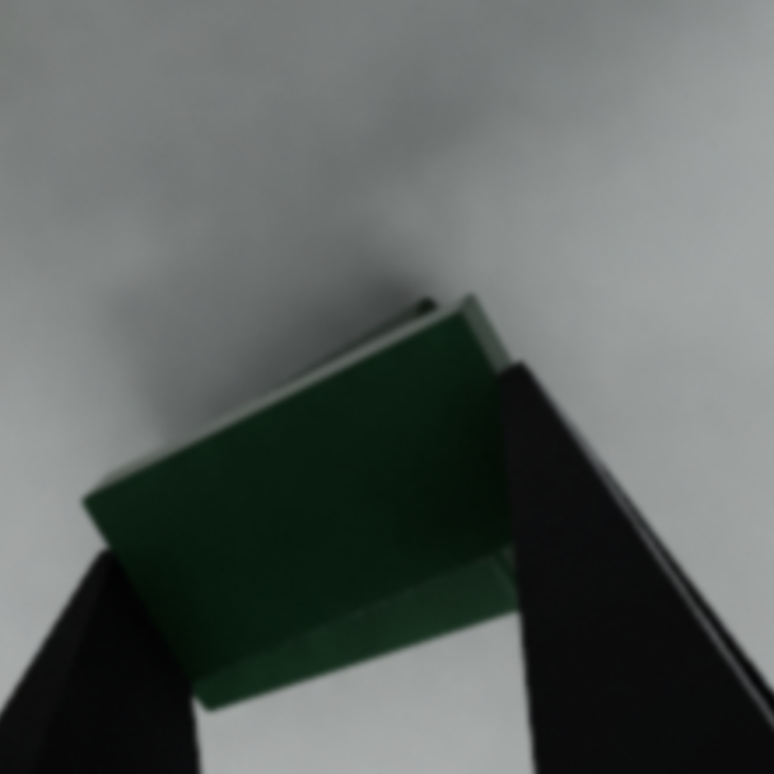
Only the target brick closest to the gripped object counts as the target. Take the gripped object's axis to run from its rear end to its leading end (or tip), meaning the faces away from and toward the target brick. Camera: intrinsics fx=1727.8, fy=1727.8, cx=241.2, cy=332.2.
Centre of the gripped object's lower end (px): (335, 482)
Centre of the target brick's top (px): (306, 592)
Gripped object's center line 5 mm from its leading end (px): (322, 502)
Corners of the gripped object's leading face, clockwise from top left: (104, 474), (473, 289), (587, 491), (212, 654)
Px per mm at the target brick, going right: 9.6
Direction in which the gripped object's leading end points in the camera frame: [0.29, -0.29, 0.91]
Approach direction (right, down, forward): [0.29, -0.48, 0.82]
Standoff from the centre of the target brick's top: 7 mm
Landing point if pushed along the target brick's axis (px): (352, 445)
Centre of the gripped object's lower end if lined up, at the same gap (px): (289, 631)
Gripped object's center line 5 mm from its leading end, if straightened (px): (322, 512)
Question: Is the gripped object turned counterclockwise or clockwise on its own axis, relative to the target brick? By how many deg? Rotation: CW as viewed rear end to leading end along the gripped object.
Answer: 1° counterclockwise
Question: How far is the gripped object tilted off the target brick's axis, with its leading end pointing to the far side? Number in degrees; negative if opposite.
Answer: 12
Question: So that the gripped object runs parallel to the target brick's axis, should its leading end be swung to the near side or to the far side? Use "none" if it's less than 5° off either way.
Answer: Near side
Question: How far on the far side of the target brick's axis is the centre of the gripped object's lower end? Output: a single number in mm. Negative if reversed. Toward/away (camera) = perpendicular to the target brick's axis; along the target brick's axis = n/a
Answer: -20
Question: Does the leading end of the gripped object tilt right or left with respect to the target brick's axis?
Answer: Right
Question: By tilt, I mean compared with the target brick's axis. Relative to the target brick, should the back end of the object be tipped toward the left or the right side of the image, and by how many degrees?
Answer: Toward the right side, 4 degrees
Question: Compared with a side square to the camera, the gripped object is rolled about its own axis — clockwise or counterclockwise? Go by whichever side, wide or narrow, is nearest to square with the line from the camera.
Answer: Clockwise
